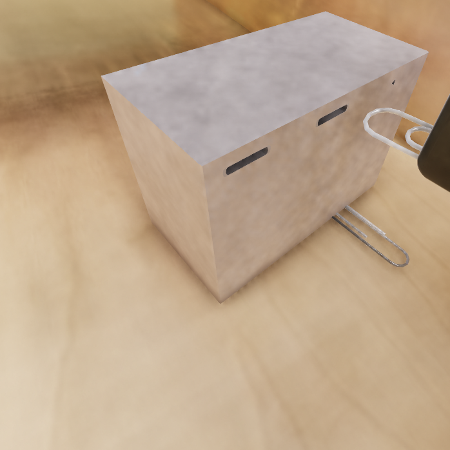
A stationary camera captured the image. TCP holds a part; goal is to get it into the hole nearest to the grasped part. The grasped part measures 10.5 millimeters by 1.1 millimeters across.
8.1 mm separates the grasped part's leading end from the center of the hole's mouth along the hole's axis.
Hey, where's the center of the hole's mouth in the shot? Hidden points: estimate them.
(332, 114)
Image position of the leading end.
(367, 114)
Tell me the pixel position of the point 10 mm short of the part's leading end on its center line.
(404, 132)
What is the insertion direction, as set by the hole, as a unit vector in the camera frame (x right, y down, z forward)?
[-0.68, -0.57, 0.47]
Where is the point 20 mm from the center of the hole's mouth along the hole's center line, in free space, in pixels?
(400, 154)
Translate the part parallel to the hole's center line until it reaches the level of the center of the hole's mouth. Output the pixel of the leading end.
(340, 99)
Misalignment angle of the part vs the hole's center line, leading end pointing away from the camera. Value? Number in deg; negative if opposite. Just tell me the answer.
1
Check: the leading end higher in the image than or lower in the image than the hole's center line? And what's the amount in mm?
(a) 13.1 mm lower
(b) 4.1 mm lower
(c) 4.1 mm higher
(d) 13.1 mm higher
c
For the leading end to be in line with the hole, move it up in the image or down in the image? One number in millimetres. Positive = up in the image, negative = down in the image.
-4.1
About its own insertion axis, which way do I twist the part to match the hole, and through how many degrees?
Clockwise, through 12 degrees.
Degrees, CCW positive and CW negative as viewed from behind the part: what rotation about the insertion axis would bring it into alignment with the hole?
-12°
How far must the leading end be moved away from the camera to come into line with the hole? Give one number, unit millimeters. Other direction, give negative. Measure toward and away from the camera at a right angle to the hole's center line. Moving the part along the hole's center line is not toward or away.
0.3
